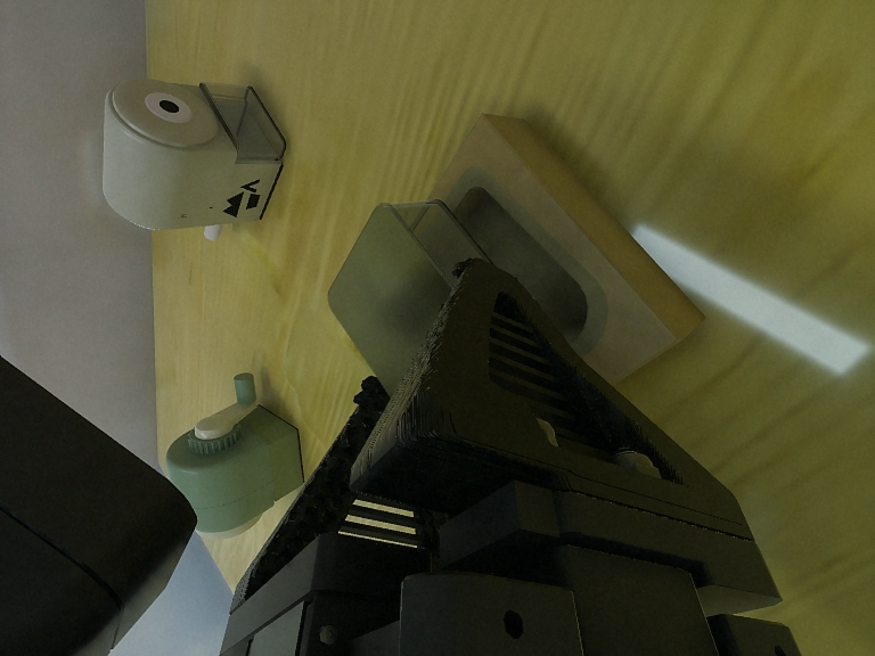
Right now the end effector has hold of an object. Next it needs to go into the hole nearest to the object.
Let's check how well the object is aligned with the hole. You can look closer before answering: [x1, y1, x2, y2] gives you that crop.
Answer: [270, 150, 700, 580]
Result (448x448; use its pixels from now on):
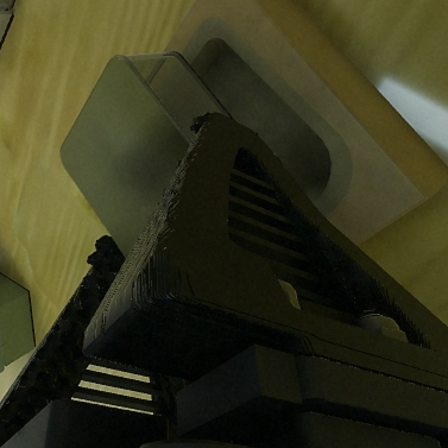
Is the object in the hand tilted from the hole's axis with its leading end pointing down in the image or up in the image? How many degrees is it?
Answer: 1° up
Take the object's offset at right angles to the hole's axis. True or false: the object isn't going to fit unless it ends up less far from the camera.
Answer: True
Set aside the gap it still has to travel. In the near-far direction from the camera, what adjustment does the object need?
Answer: Move it nearer the camera.
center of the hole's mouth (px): (228, 152)
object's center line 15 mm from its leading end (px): (157, 176)
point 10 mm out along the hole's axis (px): (209, 158)
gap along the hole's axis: 12.2 mm
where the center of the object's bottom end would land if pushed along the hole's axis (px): (210, 157)
